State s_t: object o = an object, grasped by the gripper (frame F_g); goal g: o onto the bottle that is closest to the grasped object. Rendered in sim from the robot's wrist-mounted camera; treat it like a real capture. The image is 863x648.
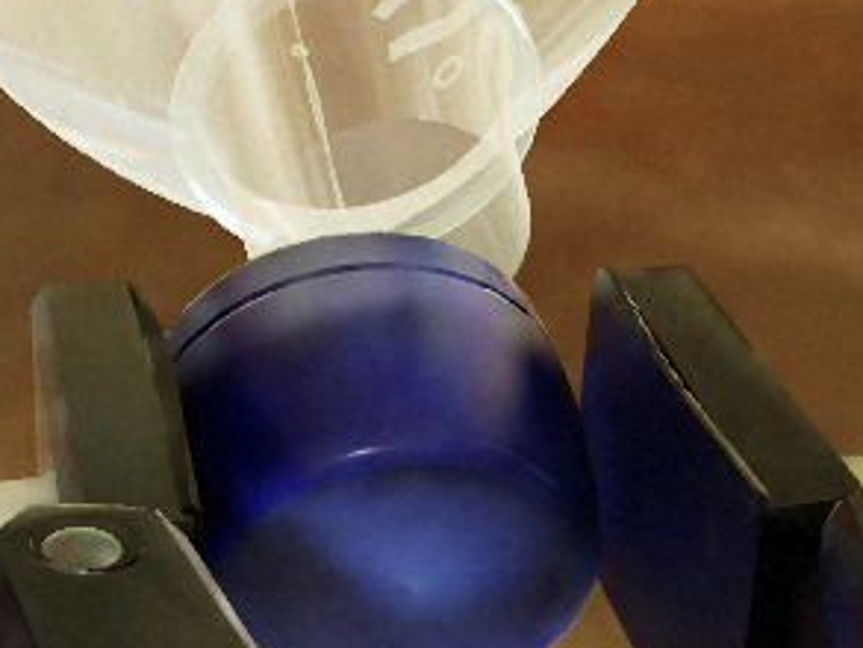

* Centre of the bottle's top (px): (390,237)
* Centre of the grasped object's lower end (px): (344,378)
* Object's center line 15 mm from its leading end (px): (376,523)
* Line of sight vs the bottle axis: 37.7°
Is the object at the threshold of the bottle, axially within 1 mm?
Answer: No
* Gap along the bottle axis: 17.8 mm
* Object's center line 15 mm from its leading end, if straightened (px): (375,514)
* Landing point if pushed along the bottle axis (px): (312,237)
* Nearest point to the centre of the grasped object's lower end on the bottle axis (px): (428,377)
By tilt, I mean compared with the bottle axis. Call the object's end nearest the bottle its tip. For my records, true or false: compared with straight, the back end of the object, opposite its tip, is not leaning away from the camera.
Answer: False
